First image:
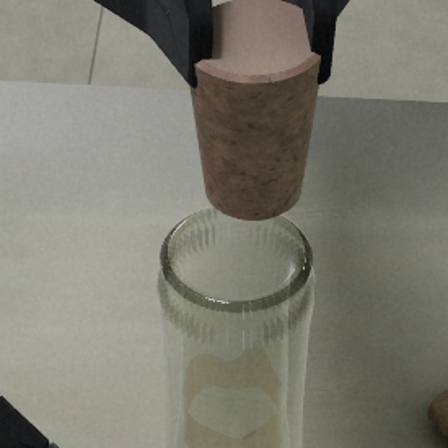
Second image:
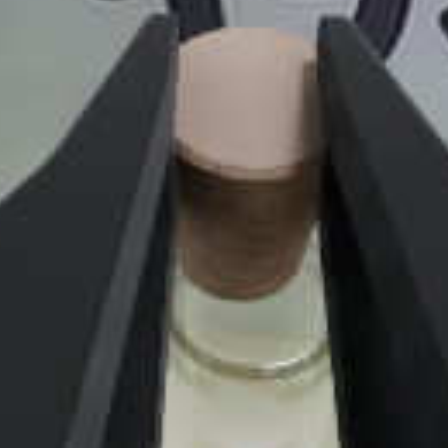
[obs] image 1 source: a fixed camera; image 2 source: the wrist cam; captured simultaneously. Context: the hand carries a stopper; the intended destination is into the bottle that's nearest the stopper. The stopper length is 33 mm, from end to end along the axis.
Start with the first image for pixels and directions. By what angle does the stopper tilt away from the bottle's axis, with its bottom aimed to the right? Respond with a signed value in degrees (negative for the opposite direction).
1
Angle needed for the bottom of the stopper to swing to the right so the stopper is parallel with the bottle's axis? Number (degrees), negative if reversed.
-1
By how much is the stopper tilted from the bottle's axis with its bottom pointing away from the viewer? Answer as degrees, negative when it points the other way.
-1
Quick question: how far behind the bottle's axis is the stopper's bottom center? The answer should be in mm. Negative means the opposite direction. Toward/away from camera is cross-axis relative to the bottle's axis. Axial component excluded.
2
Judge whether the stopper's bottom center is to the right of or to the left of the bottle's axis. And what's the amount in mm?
Right, 3 mm
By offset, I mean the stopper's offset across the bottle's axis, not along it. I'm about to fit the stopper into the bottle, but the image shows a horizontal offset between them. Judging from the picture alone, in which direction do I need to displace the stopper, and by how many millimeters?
Left, 3 mm.
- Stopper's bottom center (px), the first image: x=253, y=191
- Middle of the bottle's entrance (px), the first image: x=235, y=251
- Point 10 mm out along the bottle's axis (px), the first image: x=237, y=212
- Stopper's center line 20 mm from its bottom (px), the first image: x=254, y=101
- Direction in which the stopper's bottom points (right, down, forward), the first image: [0.07, 0.72, 0.69]
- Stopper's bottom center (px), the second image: x=238, y=252
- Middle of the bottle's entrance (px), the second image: x=256, y=295
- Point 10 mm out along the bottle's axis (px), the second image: x=259, y=258
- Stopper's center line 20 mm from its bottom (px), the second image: x=246, y=165
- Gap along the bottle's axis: 14 mm
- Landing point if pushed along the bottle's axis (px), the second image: x=236, y=302
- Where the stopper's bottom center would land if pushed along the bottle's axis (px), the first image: x=251, y=246
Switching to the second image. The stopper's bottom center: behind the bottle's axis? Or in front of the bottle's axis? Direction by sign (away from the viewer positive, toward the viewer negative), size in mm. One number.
-1
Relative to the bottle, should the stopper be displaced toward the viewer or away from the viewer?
Away from the viewer
